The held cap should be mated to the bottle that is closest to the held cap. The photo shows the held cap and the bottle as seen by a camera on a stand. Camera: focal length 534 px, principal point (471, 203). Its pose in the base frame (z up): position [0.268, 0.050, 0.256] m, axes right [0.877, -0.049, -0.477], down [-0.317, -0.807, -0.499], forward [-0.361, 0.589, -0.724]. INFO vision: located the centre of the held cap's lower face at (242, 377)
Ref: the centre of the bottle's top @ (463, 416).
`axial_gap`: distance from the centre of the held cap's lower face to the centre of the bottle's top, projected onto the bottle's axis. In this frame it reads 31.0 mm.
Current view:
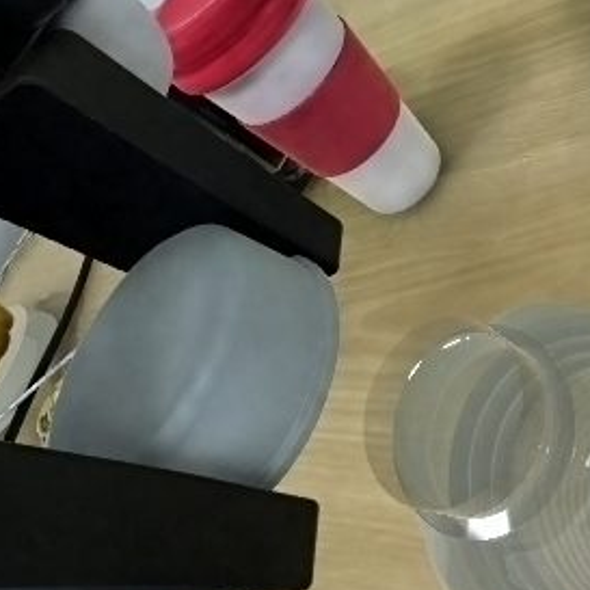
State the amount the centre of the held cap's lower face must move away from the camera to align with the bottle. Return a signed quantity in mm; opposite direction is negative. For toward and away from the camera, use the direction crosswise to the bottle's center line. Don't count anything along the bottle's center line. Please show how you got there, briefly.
Leading end at (242, 377), bottle at (463, 416)
Gap along the axis ≈ 31.0 mm
Pushed straight on, it lands at (401, 430)
Its miss has a component of 53.9 px away from the camera
Scale that way ≈ 5.52 px/mm
Offset = 53.9 / 5.52 = 9.8 mm
So: -9.8
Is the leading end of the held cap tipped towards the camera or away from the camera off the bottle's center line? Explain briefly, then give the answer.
Leading end at (242, 377)
10 mm back along its center line: (158, 351)
If it were straight, that would be at (162, 350)
The difference has a component of 3.3 px away from the camera
At about 5.36 px/mm, that's 3.3 / 5.36 = 0.6 mm
Its back end leans asin(0.6 / 10) = 3° that way, so its leading end points towards the camera
So: Towards
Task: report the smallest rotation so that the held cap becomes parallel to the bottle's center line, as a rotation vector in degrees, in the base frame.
[1, 4, 0]
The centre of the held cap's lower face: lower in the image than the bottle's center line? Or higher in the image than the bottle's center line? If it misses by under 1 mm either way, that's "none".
Lower
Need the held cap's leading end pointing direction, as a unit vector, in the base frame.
[0.06, -0.01, -1.00]
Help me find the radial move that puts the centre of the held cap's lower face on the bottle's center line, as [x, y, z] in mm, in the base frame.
[10.9, 0.3, 0.0]
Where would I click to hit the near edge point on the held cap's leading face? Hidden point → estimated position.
(323, 412)
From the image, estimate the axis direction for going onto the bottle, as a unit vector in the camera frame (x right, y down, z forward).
[0.48, 0.50, 0.72]
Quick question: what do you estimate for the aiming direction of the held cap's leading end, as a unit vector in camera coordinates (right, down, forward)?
[0.53, 0.49, 0.69]
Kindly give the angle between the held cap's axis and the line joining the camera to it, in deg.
57
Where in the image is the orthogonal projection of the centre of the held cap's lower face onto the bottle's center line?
(318, 354)
